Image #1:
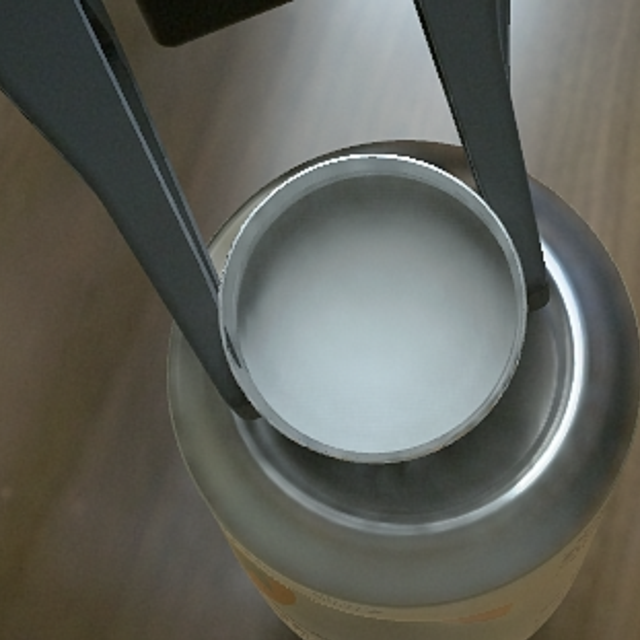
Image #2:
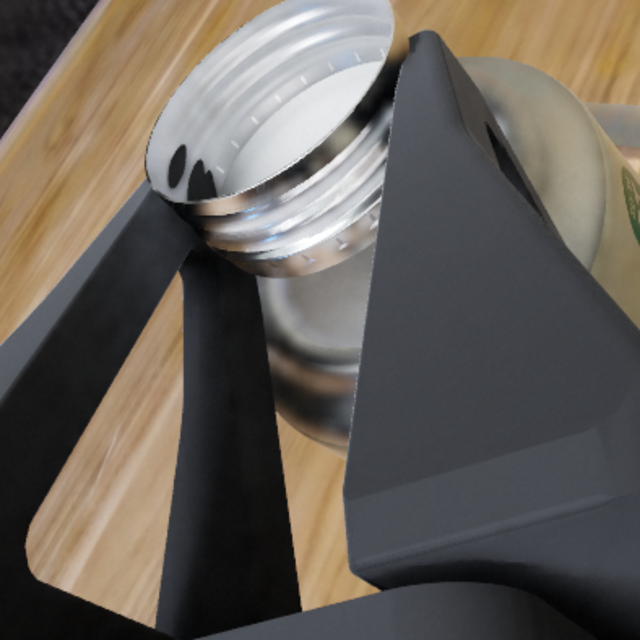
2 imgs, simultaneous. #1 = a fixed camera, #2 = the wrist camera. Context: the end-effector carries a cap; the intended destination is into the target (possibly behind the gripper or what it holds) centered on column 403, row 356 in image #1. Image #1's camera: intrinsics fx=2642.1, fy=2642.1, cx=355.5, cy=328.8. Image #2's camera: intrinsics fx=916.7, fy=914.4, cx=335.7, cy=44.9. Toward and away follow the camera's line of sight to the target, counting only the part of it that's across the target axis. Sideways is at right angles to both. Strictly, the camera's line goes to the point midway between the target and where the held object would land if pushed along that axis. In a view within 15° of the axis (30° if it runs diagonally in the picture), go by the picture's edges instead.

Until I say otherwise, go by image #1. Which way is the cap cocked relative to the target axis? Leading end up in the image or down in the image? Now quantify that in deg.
Up, 8.2°

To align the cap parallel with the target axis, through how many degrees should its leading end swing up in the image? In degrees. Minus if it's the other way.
-8.2

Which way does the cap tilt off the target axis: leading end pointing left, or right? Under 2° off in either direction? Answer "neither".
neither

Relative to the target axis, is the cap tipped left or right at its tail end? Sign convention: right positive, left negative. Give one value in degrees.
-1.5

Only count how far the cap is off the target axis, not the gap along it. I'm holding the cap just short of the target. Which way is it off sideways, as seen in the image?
Left.

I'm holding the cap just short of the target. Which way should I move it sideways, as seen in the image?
Right.

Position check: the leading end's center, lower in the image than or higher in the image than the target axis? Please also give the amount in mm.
Higher, 2.6 mm

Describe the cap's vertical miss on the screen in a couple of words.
Too far up
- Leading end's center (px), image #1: (378, 316)
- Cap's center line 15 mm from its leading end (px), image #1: (372, 308)
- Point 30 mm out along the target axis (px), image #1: (400, 309)
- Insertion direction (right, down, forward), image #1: [0.03, 0.21, 0.98]
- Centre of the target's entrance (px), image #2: (376, 203)
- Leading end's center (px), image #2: (334, 168)
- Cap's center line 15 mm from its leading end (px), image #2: (273, 94)
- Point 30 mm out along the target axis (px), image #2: (247, 90)
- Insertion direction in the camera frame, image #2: [0.59, 0.59, 0.55]
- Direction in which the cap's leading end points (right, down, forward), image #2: [0.53, 0.70, 0.48]
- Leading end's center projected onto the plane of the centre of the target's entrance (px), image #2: (389, 216)
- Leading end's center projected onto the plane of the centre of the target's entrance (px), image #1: (380, 338)

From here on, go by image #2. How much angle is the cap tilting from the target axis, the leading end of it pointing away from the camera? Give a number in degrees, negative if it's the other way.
-3.7

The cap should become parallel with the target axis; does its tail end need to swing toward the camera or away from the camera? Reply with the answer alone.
Toward

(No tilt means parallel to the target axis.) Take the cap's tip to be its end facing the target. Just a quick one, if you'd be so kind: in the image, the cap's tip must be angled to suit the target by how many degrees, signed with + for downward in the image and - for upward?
-7.5°

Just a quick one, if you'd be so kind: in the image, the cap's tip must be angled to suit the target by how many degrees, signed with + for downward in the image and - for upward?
-7.5°
